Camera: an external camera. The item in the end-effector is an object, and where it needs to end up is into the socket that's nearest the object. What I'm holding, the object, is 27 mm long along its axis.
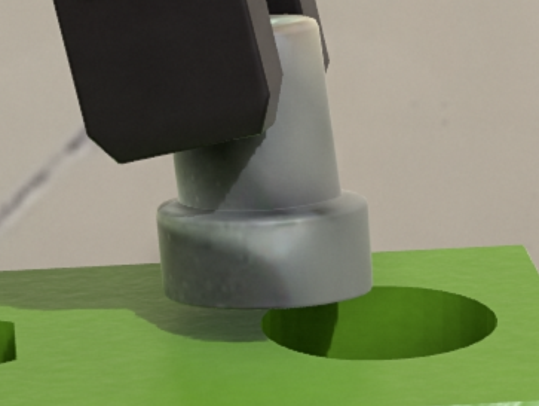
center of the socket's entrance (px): (378, 321)
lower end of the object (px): (268, 292)
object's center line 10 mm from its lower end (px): (264, 190)
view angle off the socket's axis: 71°
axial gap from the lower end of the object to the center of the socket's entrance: 2.8 mm
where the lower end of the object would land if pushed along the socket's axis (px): (268, 319)
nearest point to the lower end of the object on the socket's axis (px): (378, 294)
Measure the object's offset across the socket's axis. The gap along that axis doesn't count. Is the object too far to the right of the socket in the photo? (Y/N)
N
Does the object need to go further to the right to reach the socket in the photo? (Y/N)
Y
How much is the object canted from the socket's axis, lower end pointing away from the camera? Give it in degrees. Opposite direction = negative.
-8
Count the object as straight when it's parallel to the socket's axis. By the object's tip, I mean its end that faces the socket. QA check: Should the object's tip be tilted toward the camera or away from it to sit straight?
The tip should be tilted 8° away from the camera.
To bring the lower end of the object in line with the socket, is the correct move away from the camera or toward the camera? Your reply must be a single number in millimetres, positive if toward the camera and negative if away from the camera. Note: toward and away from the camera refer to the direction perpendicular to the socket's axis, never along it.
1.2
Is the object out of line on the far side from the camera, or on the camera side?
On the far side from the camera, 1.2 mm.
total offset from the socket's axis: 10.8 mm
